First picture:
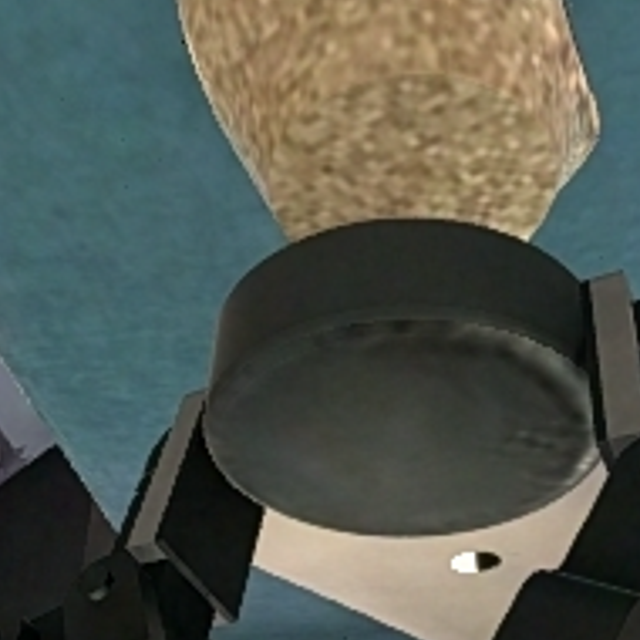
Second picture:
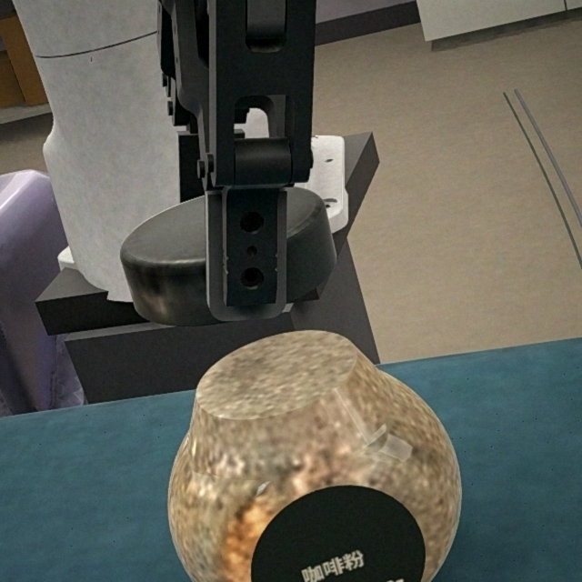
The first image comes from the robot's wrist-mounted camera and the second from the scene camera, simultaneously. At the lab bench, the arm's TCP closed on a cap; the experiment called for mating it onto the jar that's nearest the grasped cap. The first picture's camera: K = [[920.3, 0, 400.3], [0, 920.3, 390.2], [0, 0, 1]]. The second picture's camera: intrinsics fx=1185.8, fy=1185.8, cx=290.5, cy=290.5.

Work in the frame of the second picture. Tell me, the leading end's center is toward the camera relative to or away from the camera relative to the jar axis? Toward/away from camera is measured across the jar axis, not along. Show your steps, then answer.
The second picture: leading end at (235, 278), jar at (275, 372)
The first picture: leading end at (407, 355), jar at (412, 194)
Let g be the gap along the axis, d the offset away from the second picture's camera, and s the offset to the right in the second picture
s ≈ -3.4 mm
In the second picture it looks 32.0 mm out along the axis: 0.89 g + 0.46 d = 32.0
In the first picture it looks -2.9 mm across the axis (right is positive): -0.95 d - 0.3 s = -2.9
Solving: g = 33.8 mm, d = 4.1 mm
=> Away

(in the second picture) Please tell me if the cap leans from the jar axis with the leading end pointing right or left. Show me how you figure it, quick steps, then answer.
Leading end at (235, 278)
10 mm back along its center line: (227, 249)
If it were straight, that would be at (226, 250)
The difference has a component of 1.6 px right
At about 3.21 px/mm, that's 1.6 / 3.21 = 0.5 mm
Its back end leans asin(0.5 / 10) = 3° that way, so its leading end points left
=> Left

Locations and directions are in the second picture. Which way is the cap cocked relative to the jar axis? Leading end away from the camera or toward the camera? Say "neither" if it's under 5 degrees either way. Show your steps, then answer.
If it were straight, the cap would be seen about 67° from end-on
It's seen about 68° from end-on
Its back end leans 68 - 67 = 1° away from the camera, so its leading end points toward the camera
=> neither

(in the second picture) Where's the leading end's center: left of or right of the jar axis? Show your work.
Leading end at (235, 278), jar at (275, 372)
Gap along the axis ≈ 34.0 mm
Pushed straight on, it lands at (264, 370)
Its miss has a component of 10.6 px left
Scale that way ≈ 3.07 px/mm
Offset = 10.6 / 3.07 = 3.5 mm
=> Left
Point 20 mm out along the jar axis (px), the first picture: (418, 275)
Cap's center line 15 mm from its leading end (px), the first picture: (409, 428)
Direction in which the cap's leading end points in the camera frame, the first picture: [-0.01, -0.81, 0.58]
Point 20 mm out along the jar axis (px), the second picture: (259, 318)
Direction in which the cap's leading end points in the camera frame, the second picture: [0.21, 0.90, 0.39]
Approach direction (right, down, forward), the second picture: [0.26, 0.88, 0.41]
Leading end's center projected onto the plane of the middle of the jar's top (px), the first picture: (399, 212)
